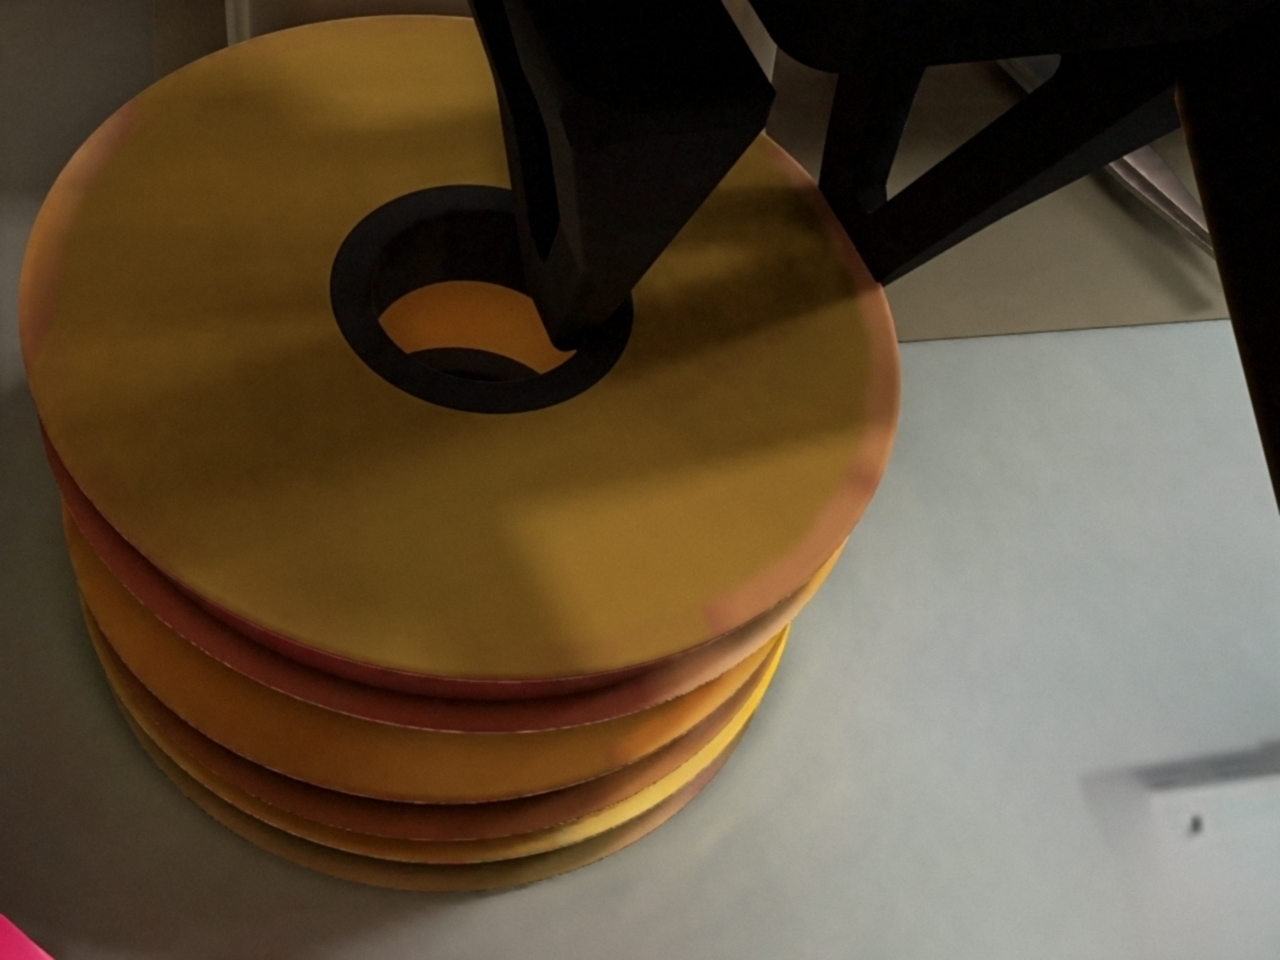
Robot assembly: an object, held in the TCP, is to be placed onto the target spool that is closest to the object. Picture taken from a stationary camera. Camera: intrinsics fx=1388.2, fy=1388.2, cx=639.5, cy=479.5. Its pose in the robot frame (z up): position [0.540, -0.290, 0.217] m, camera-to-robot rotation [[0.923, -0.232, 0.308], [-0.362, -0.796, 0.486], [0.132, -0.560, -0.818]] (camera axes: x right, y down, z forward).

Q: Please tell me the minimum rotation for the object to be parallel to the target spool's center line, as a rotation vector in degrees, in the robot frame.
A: [-1, -3, 0]
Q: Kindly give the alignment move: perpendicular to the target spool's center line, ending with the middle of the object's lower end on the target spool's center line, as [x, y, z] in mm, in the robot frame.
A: [-1.8, 1.2, 0.0]
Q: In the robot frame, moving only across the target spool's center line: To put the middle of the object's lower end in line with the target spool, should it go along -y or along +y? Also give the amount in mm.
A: +y, 1.2 mm
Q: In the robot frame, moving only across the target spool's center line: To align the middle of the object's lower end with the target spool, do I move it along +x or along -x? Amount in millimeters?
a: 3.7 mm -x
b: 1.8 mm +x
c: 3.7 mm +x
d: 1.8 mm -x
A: d
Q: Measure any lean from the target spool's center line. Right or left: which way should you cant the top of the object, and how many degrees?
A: Left, 3 degrees
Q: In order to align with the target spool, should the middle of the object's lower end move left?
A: Yes
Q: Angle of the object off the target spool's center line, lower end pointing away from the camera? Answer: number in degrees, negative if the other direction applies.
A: 0
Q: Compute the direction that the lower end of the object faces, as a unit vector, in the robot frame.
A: [-0.05, 0.01, -1.00]
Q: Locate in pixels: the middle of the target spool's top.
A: (456, 447)
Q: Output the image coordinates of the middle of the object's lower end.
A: (474, 361)
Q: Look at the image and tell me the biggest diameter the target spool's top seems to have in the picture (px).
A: 759 px
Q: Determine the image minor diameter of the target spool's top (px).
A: 610 px
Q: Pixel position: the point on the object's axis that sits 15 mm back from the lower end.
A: (484, 294)
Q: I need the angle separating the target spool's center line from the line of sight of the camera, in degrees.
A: 35 degrees
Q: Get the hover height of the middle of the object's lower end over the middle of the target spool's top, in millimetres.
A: 23.1 mm
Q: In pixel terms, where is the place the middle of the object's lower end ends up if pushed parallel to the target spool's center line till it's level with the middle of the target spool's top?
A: (469, 450)
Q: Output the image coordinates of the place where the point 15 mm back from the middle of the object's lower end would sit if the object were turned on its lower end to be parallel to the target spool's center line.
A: (478, 294)
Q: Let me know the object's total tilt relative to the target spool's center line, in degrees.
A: 3 degrees
